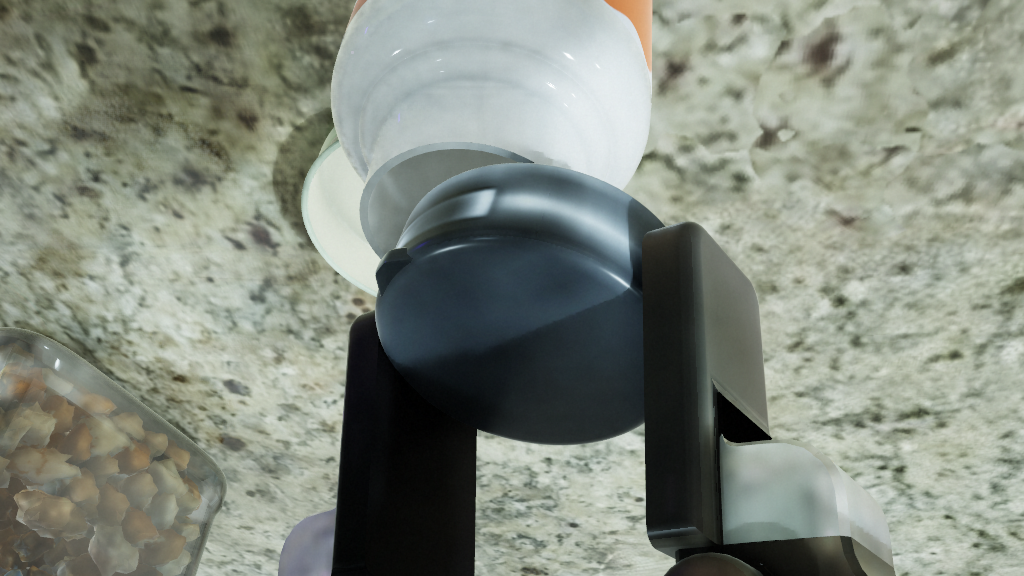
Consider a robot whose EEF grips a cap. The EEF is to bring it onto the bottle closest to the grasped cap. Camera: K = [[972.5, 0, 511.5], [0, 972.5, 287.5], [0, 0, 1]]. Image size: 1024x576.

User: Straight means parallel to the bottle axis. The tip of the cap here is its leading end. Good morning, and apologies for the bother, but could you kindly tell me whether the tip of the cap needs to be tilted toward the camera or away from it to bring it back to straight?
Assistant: Toward
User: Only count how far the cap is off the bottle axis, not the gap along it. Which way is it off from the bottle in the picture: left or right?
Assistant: Right
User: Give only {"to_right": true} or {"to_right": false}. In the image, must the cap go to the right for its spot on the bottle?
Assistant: {"to_right": false}
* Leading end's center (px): (543, 278)
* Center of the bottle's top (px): (470, 228)
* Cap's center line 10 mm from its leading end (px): (528, 331)
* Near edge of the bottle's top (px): (478, 142)
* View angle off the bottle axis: 46.1 degrees
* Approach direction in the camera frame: [0.10, -0.75, 0.65]
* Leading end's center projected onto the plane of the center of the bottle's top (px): (547, 240)
